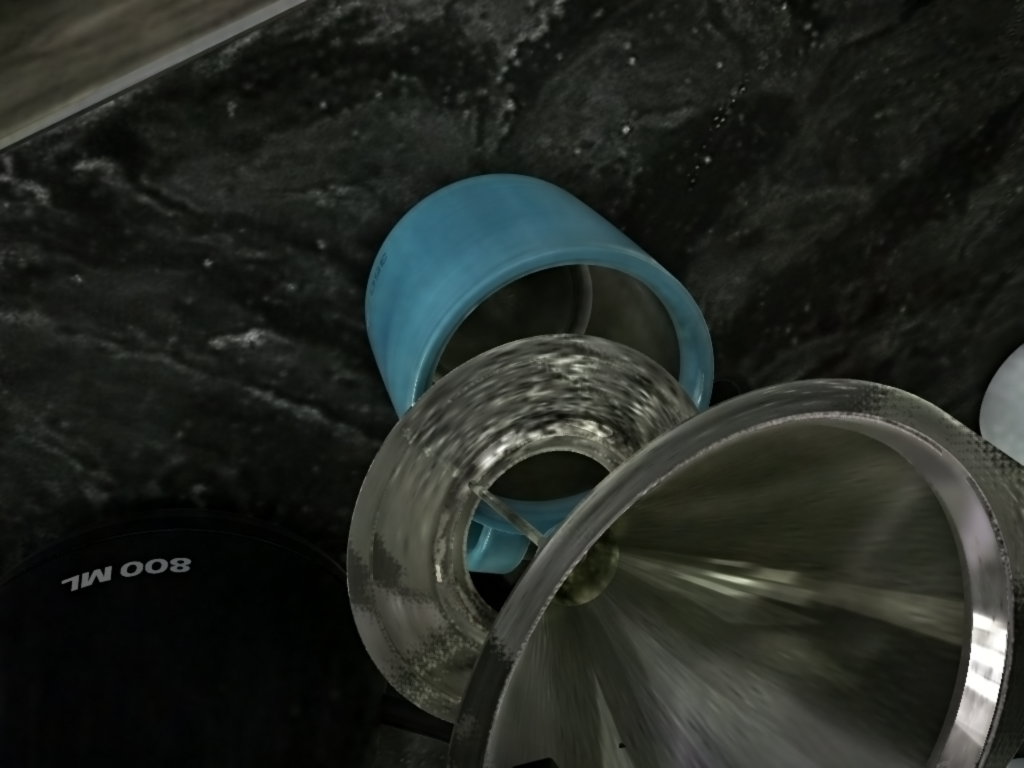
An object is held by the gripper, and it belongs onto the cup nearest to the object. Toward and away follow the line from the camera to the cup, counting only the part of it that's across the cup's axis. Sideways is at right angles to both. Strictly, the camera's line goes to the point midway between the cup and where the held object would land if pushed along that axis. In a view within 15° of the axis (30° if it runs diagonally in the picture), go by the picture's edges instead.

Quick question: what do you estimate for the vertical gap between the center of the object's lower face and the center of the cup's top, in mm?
20.0
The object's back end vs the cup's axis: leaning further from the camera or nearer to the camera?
nearer
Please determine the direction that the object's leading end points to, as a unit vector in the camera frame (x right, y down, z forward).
[-0.41, -0.18, 0.90]
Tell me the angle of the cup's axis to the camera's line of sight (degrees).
33
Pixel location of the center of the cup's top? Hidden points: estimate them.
(569, 403)
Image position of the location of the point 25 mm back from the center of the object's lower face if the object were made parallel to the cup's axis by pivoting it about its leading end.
(583, 603)
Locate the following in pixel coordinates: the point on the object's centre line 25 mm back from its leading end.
(600, 576)
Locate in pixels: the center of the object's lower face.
(548, 536)
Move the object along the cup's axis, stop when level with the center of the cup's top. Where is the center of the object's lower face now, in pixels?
(525, 492)
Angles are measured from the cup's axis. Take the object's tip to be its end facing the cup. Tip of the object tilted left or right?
Left
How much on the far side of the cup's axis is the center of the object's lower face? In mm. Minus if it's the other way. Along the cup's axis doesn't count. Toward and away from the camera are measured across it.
+16.4
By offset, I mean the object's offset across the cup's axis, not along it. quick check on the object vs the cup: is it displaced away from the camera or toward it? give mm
away from the camera, 16.4 mm
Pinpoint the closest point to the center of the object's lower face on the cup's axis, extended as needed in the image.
(597, 440)
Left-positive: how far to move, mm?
-21.9 mm
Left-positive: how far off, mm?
21.9 mm
